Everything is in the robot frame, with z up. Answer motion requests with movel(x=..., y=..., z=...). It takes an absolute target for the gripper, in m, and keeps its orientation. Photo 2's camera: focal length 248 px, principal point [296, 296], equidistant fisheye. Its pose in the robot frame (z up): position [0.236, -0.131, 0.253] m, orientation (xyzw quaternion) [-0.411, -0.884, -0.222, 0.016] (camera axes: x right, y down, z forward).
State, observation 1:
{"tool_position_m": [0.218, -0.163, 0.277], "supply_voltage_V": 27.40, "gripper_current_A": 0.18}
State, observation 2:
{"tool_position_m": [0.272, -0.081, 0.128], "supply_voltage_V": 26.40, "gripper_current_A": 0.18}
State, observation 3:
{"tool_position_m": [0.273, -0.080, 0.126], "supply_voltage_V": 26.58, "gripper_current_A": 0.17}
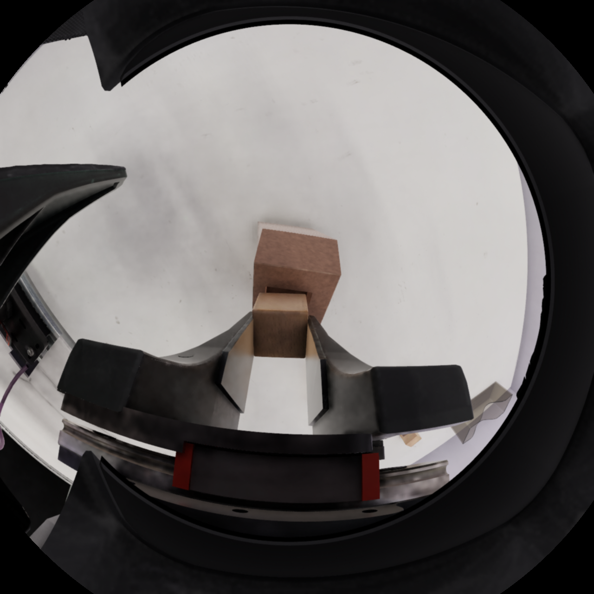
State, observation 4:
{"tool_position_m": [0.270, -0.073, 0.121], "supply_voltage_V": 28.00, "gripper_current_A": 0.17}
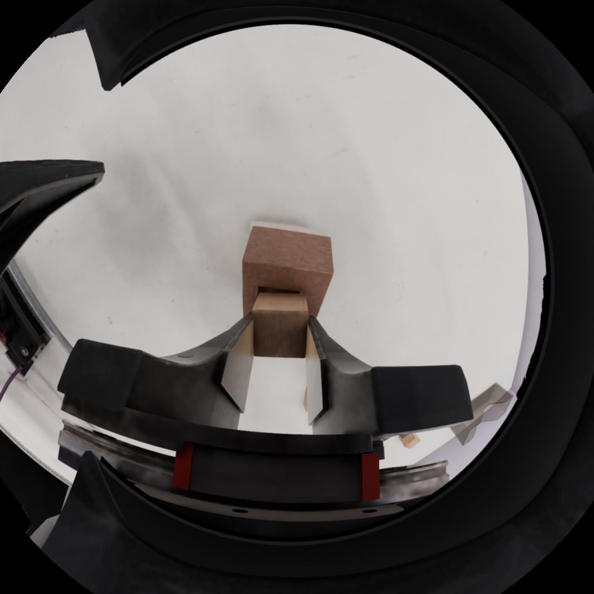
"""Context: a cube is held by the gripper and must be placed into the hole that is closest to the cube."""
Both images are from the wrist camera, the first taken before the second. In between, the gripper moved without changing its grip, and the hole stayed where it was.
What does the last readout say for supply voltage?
28.00 V
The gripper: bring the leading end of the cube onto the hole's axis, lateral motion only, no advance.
movel(x=0.272, y=-0.076, z=0.120)
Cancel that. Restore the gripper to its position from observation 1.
movel(x=0.218, y=-0.163, z=0.277)
